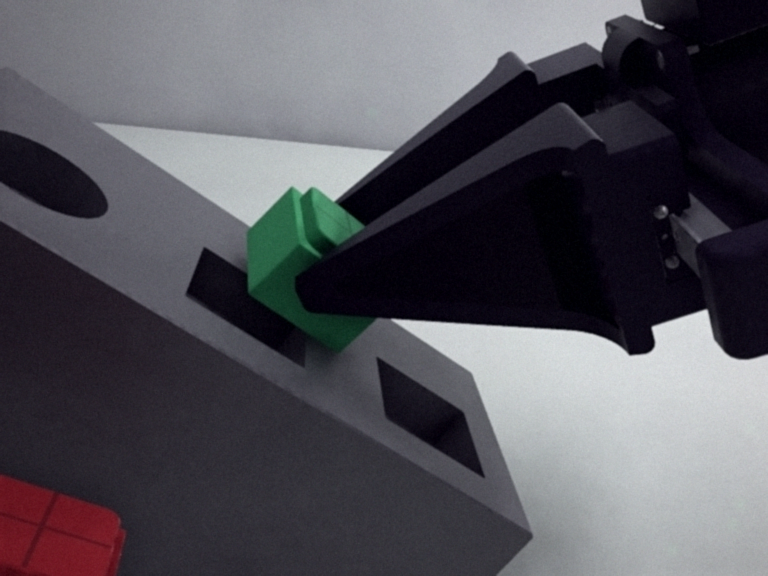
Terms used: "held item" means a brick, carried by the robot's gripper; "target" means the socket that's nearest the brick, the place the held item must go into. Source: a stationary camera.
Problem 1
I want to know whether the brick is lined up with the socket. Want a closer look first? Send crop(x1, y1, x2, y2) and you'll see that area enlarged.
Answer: crop(140, 150, 450, 460)
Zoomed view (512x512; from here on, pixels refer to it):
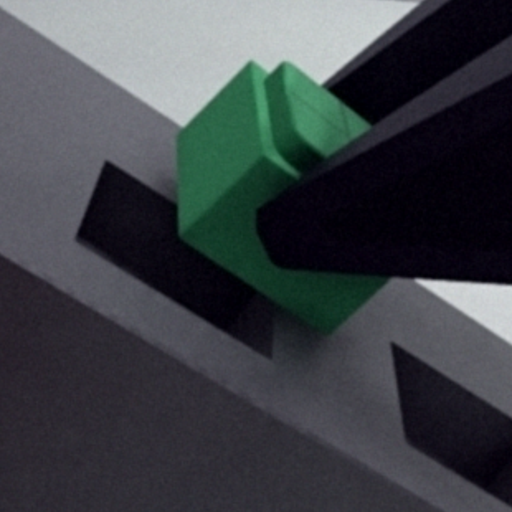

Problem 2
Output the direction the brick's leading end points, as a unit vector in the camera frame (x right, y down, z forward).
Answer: [-0.70, 0.64, 0.30]

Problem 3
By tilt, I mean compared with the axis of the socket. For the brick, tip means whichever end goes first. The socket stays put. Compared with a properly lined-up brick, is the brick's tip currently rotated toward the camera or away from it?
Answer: The tip is rotated 3.4° away from the camera.

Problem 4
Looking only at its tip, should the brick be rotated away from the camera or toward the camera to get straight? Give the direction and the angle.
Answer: Toward the camera, 3.4°

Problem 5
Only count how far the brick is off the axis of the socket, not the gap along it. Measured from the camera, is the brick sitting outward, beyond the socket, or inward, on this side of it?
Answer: Outward

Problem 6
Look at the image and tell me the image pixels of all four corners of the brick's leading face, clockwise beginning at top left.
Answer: (175, 133), (310, 230), (329, 338), (178, 238)

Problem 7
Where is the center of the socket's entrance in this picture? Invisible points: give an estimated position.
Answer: (184, 254)

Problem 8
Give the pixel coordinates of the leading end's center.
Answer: (250, 233)

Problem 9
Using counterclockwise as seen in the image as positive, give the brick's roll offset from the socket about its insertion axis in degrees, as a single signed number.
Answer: 11.0

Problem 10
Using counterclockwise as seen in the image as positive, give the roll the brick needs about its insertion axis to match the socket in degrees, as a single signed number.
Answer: -11.0

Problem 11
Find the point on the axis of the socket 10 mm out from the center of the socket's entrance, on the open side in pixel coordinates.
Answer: (220, 206)

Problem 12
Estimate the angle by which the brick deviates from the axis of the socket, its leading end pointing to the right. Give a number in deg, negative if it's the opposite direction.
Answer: -7.9

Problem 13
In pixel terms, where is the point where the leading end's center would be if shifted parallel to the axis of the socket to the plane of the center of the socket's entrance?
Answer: (237, 251)

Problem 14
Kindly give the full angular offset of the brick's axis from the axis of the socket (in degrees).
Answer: 8.6
